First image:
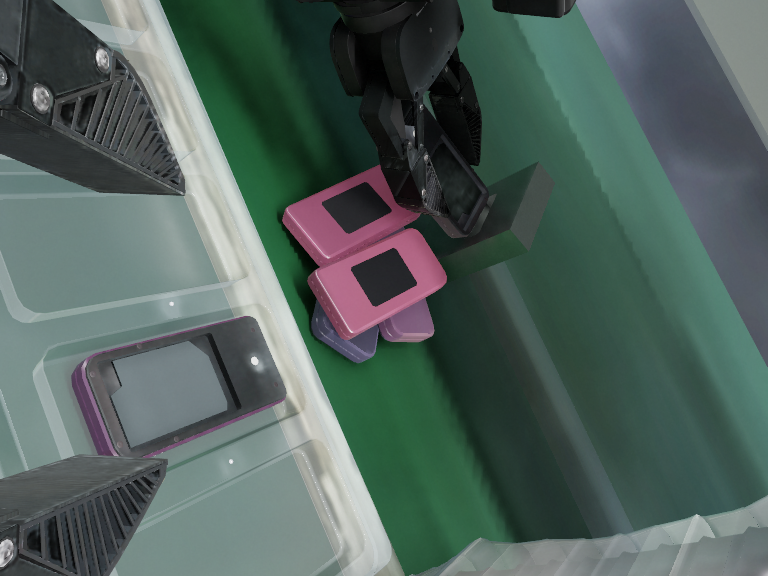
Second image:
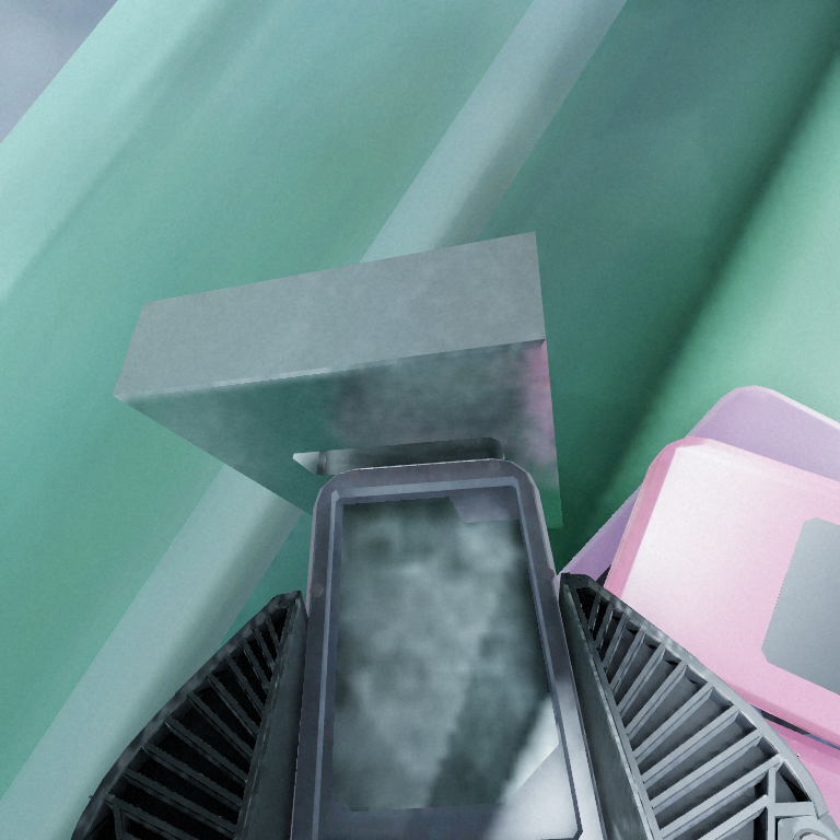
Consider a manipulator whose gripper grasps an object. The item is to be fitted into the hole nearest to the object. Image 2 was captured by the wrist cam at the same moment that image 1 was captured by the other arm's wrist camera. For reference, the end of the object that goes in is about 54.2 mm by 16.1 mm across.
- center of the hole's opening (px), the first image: (480, 215)
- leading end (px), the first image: (473, 218)
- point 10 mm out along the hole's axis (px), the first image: (473, 207)
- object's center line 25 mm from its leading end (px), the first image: (457, 197)
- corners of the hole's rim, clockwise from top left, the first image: (482, 199), (497, 192), (478, 233), (463, 240)
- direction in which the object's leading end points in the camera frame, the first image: [0.60, 0.61, 0.51]
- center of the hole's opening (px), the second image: (397, 458)
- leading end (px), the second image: (424, 473)
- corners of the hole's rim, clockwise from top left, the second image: (287, 454), (497, 436), (506, 462), (315, 476)
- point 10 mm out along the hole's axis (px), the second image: (395, 494)
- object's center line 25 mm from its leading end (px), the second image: (430, 568)
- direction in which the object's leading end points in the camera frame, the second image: [-0.05, -0.81, 0.58]
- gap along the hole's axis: 4 mm
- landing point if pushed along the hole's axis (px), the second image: (424, 459)
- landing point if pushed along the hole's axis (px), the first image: (476, 221)

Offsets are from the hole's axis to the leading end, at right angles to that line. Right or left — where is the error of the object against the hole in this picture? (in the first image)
Left

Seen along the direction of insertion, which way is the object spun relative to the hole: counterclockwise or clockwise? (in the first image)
It's spun clockwise.

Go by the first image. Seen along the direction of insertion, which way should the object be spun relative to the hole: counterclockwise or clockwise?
It should be spun counterclockwise.

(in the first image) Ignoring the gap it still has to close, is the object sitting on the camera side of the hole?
Yes

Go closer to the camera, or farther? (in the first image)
Farther.

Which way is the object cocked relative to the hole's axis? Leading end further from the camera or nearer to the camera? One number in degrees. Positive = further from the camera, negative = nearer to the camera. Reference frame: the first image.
10

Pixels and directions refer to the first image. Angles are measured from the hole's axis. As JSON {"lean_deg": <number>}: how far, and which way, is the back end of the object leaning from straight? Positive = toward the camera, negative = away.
{"lean_deg": 10}

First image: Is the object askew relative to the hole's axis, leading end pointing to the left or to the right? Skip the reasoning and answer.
left

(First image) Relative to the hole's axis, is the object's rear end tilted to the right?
yes

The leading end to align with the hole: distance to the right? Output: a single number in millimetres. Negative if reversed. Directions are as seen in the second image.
-7

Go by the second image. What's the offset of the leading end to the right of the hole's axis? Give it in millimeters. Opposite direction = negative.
7

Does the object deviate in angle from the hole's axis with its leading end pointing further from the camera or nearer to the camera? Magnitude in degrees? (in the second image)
10° further
